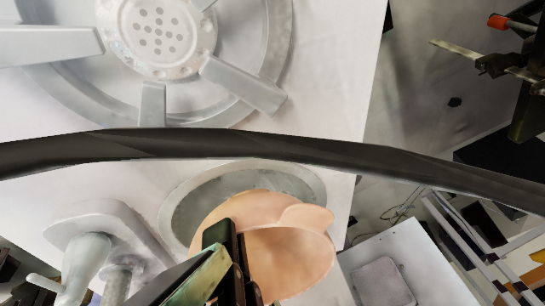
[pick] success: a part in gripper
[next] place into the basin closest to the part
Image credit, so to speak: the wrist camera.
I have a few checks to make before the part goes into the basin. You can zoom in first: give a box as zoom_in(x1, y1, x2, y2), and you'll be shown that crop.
zoom_in(90, 36, 360, 306)
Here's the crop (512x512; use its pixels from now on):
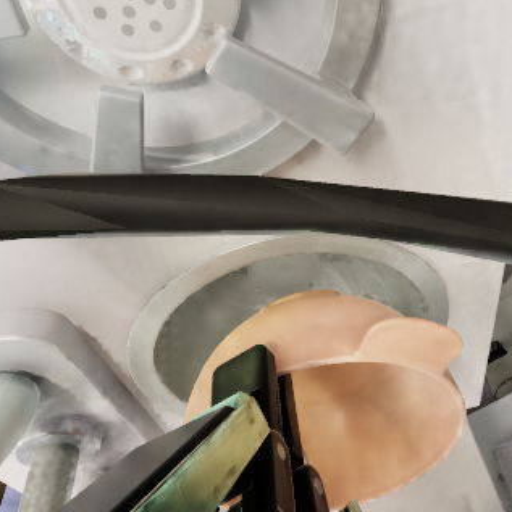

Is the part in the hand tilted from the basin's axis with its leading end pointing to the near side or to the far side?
far side

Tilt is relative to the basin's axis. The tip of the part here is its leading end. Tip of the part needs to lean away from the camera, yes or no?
No
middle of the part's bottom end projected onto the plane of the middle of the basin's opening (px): (311, 333)
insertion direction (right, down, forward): [-0.21, -0.65, 0.73]
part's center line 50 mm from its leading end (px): (328, 435)
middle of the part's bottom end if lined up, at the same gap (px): (300, 357)

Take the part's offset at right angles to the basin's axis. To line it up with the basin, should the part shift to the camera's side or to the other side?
the other side
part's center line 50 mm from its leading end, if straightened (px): (331, 439)
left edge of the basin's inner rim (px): (160, 377)

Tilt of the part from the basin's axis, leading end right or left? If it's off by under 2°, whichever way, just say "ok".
ok

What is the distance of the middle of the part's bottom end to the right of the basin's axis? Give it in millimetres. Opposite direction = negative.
7

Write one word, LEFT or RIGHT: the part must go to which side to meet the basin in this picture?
LEFT
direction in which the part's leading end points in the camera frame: [-0.18, -0.60, 0.78]
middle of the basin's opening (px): (299, 349)
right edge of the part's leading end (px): (385, 328)
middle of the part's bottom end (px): (313, 341)
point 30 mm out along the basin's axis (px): (308, 401)
